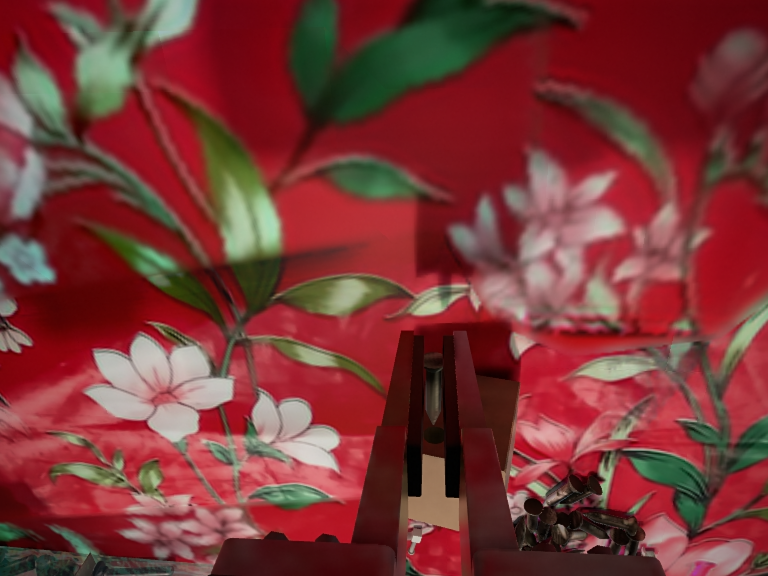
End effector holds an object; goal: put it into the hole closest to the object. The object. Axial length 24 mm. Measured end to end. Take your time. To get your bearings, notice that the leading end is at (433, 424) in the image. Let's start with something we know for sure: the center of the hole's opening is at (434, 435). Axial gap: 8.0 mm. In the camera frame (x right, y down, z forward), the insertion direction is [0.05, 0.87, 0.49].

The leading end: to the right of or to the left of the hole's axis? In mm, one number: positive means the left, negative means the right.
+0.4
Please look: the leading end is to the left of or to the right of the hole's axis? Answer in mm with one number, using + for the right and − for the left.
-0.4
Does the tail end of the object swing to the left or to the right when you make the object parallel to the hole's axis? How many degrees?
0°
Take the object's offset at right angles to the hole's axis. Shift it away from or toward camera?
Away
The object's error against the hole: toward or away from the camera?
Toward
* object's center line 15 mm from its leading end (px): (433, 385)
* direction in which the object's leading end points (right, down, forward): [0.04, 0.88, 0.47]
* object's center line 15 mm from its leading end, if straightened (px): (433, 386)
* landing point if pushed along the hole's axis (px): (433, 443)
